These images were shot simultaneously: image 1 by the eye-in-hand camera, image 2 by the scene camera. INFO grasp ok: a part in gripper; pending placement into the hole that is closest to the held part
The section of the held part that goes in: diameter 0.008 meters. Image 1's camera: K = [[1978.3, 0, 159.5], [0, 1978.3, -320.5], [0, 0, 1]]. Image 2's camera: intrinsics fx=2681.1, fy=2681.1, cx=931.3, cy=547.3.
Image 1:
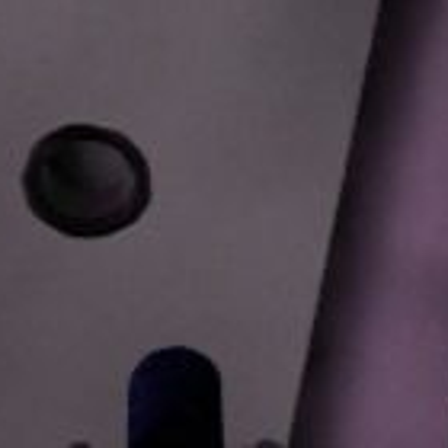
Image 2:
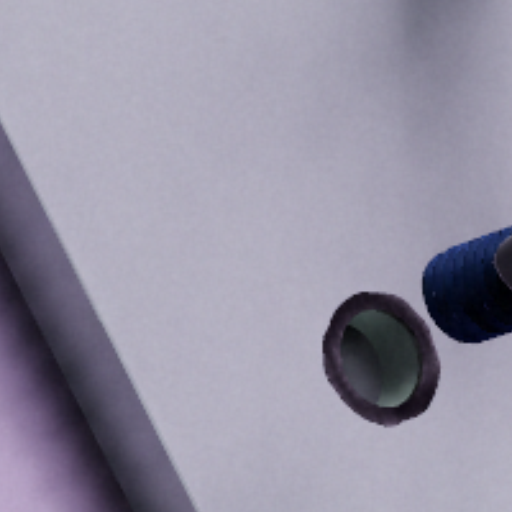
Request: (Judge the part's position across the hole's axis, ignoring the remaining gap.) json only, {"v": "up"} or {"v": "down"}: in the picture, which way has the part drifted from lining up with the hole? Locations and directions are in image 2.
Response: {"v": "up"}
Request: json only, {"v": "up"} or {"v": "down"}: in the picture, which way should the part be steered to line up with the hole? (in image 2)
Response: {"v": "down"}
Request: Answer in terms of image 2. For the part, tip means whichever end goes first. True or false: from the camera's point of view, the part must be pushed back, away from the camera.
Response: True
